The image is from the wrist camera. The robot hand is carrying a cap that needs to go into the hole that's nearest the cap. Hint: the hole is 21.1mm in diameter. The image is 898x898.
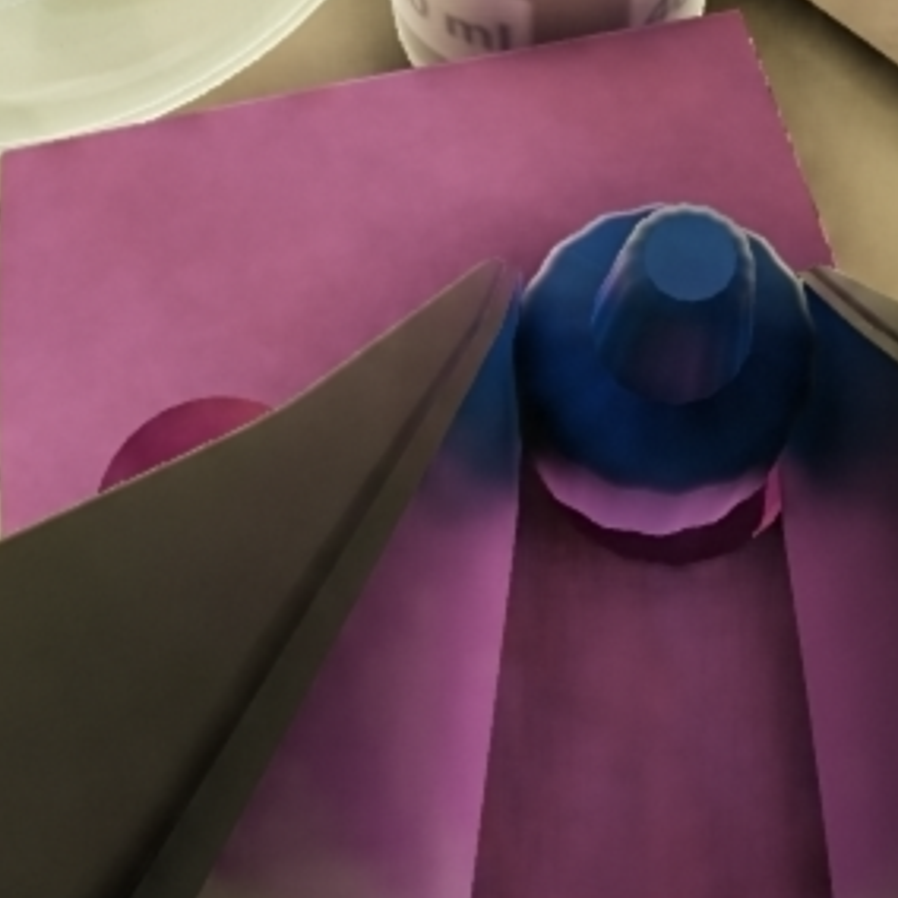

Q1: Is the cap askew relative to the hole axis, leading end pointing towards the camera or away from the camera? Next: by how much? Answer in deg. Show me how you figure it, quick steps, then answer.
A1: If it were straight, the cap would be seen about 18° from end-on
It's seen about 14° from end-on
Its tail end leans 18 - 14 = 4° towards the camera, so its leading end points away from the camera
So: Away, 4°
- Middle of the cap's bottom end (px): [653, 396]
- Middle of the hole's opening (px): [670, 433]
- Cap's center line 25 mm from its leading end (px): [685, 277]
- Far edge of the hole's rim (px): [702, 312]
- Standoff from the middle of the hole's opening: 8.8 mm
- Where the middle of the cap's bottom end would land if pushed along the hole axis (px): [644, 430]
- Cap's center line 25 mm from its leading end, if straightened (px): [688, 243]
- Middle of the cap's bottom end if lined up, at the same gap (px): [680, 399]
